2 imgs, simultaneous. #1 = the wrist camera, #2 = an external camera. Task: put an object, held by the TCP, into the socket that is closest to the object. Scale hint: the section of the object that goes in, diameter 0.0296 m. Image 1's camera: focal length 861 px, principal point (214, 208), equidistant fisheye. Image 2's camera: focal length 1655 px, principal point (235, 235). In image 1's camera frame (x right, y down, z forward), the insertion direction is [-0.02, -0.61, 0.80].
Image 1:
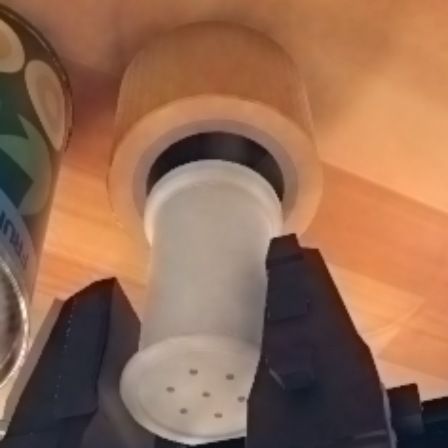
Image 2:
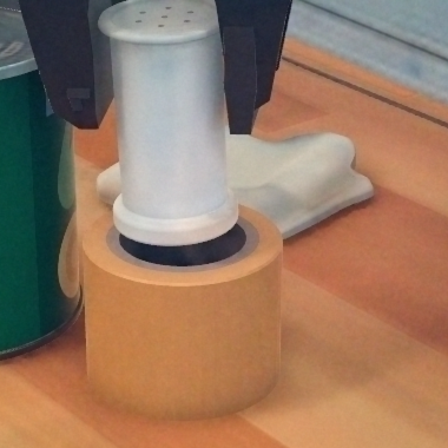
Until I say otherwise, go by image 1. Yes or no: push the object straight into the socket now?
No. Swing the object's back end 2 degrees to the right, pivoting on its leading end. Move the object 0.0006 m to the right and 0.0023 m nearer to the camera. Then slide it straight in.
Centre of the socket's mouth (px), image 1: (215, 190)
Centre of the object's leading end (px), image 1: (213, 213)
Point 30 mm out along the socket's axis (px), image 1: (218, 281)
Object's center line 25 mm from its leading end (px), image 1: (210, 293)
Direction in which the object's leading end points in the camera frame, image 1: [0.02, -0.62, 0.79]
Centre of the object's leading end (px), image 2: (176, 220)
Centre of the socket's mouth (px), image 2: (182, 237)
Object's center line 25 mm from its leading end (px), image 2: (170, 122)
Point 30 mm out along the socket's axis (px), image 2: (181, 121)
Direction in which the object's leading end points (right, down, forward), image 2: [0.04, 0.90, 0.43]
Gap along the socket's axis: 0.0055 m
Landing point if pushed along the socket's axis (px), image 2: (176, 240)
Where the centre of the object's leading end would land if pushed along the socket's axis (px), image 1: (212, 198)
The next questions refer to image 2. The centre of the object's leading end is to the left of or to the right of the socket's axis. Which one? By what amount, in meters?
0.0015 m left
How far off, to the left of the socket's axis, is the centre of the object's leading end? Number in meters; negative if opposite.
0.0015
